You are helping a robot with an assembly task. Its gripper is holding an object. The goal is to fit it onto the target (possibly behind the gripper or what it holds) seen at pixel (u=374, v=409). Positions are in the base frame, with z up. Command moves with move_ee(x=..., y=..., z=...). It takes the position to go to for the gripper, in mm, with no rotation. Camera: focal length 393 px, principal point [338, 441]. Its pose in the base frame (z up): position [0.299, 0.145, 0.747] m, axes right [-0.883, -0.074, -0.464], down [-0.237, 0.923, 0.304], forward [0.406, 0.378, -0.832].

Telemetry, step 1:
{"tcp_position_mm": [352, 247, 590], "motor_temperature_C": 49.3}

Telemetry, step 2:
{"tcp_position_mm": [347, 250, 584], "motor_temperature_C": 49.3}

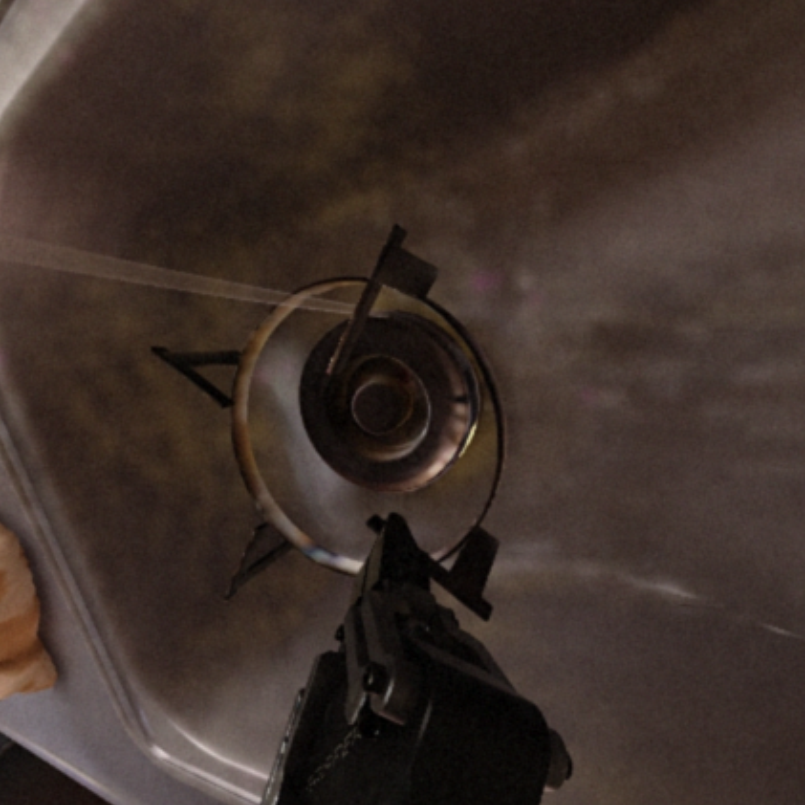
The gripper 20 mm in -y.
move_ee(x=347, y=230, z=584)
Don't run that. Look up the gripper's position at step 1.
[352, 247, 590]
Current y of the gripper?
250
